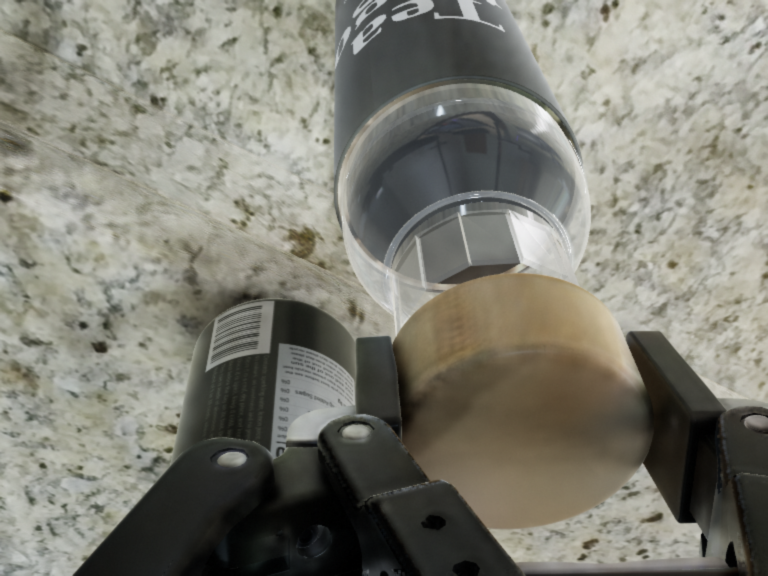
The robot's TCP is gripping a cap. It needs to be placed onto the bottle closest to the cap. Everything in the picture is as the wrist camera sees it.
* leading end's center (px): (504, 368)
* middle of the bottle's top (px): (491, 337)
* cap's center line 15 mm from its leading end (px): (515, 419)
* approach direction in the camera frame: [-0.05, -0.60, 0.80]
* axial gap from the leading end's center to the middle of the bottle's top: 13 mm
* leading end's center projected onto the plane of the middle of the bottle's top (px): (494, 329)

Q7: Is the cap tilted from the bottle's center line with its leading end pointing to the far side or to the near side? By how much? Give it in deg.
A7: far side, 1°

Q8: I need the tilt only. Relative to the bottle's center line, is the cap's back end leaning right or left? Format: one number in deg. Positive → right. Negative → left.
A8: -1

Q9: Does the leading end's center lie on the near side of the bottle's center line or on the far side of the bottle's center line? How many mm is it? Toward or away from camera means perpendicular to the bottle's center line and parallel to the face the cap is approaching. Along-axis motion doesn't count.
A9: near side, 2 mm

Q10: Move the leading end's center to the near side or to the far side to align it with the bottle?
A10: far side
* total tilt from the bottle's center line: 2°
